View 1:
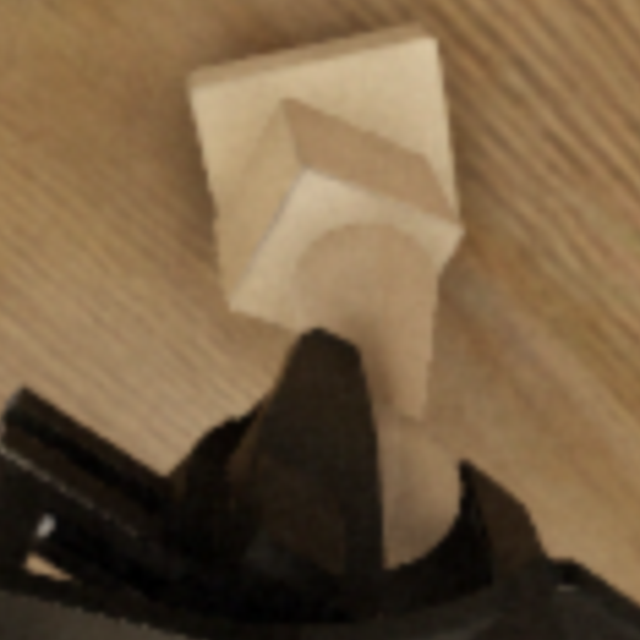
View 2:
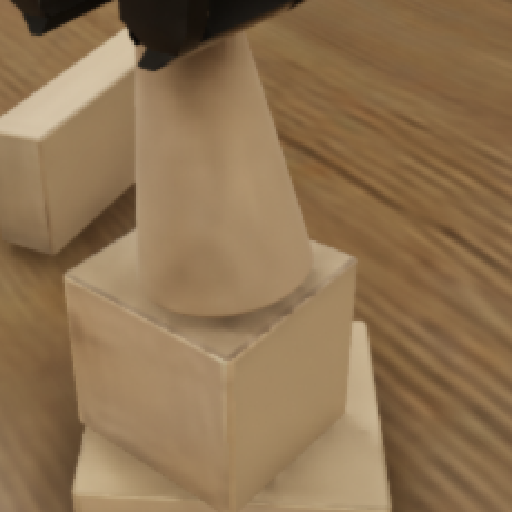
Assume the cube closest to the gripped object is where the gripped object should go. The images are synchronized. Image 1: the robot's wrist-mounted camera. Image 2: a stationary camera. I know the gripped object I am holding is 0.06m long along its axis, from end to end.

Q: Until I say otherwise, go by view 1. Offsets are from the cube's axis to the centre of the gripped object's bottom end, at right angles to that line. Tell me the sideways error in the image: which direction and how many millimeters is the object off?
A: Right, 2.1 mm
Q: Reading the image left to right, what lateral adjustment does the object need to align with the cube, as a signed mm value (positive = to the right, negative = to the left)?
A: -2.1 mm
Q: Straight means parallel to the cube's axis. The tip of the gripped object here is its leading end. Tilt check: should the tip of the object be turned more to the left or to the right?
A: left
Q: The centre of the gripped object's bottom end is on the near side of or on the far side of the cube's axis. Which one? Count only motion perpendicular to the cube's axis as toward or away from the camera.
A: far side
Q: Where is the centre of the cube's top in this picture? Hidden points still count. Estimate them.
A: (345, 270)
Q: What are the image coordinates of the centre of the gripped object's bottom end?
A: (363, 286)
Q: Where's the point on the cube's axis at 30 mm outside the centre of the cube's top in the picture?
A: (376, 375)
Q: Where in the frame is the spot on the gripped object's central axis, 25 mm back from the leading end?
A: (372, 375)
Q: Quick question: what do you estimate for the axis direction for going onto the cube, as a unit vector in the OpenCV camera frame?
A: [-0.02, -0.49, 0.87]
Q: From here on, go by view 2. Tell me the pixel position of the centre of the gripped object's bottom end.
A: (223, 266)
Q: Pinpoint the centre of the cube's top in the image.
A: (207, 265)
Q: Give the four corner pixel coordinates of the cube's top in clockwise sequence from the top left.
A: (59, 274), (190, 189), (361, 256), (228, 362)
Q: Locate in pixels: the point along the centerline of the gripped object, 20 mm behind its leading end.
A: (204, 139)
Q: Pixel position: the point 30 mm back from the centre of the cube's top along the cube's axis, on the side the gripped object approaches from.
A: (201, 72)
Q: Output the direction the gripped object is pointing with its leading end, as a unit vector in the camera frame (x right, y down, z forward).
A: [0.23, 0.82, 0.52]
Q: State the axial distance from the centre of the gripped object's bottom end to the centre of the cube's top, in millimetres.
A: 1.7 mm
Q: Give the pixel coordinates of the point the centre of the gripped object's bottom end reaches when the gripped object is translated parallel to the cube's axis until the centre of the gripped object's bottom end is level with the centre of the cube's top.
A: (223, 276)
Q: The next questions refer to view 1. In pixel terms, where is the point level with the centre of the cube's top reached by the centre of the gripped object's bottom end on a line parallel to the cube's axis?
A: (361, 280)
